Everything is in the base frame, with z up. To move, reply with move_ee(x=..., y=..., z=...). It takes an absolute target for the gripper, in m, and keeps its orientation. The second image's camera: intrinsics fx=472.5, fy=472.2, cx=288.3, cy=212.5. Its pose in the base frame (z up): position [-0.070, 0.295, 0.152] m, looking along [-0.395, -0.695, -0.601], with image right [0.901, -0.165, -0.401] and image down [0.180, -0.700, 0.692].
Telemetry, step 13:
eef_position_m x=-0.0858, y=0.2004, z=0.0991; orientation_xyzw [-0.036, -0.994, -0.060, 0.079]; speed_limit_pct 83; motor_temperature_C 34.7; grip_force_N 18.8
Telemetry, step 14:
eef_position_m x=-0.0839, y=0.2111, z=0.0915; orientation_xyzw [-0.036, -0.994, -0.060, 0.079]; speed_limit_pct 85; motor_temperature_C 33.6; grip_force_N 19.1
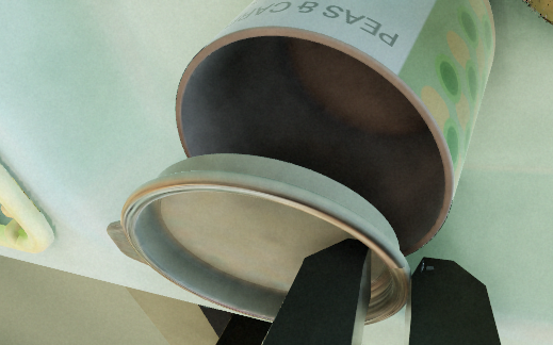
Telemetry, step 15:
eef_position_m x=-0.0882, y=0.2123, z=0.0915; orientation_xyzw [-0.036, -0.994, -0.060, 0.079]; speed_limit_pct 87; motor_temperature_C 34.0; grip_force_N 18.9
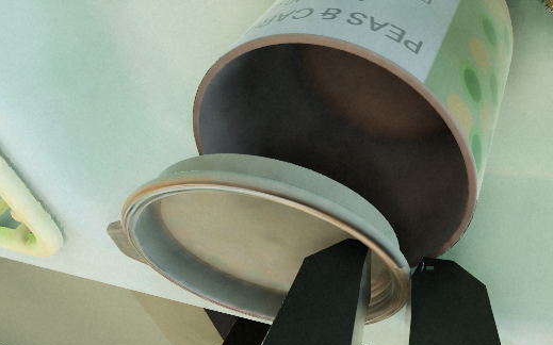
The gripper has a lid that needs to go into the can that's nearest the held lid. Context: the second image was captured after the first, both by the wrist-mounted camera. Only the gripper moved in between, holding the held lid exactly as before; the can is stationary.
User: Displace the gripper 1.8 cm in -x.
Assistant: move_ee(x=-0.1062, y=0.2123, z=0.0915)
